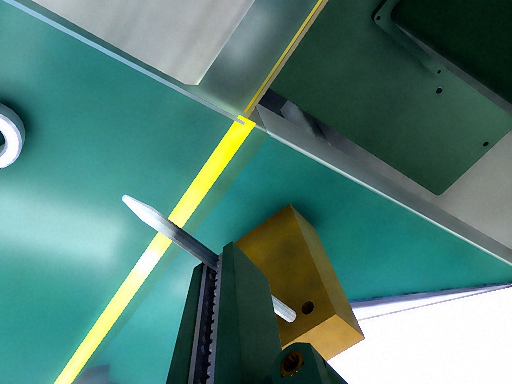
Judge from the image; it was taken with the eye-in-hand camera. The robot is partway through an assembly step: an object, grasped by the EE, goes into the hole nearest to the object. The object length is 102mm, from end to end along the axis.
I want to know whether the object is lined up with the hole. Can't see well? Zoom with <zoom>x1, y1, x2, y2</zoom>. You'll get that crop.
<zoom>230, 260, 330, 360</zoom>
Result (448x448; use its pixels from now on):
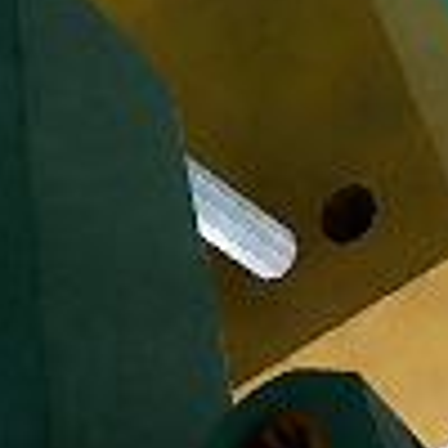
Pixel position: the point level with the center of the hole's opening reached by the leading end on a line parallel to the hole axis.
(283, 259)
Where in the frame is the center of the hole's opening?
(347, 214)
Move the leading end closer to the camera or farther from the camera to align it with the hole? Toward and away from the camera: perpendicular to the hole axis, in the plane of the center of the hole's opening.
closer
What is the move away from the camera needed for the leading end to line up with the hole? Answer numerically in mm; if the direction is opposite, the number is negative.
-3.6
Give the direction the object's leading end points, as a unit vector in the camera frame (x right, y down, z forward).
[0.58, 0.55, 0.61]
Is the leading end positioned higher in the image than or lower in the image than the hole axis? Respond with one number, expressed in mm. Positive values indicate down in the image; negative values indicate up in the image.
7.6
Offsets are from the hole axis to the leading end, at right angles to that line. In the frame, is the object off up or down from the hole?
down
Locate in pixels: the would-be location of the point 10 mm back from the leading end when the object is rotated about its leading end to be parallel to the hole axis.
(224, 217)
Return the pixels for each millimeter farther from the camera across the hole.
7.8
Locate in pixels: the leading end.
(278, 256)
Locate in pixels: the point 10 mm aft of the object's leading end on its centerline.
(225, 218)
